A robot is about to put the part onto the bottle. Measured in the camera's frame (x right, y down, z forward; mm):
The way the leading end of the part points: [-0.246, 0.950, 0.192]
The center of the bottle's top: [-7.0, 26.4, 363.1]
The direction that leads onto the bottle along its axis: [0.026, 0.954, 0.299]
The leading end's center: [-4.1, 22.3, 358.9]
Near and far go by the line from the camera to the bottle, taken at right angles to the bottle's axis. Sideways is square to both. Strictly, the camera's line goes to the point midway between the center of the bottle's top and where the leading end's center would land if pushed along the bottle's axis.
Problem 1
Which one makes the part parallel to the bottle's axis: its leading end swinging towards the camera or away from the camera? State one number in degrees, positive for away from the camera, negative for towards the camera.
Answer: +6
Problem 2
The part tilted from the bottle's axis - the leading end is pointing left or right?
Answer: Left
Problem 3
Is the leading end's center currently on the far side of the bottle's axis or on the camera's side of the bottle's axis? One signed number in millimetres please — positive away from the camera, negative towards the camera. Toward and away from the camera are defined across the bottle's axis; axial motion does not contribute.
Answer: -3.0
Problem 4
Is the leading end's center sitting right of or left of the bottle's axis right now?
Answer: Right
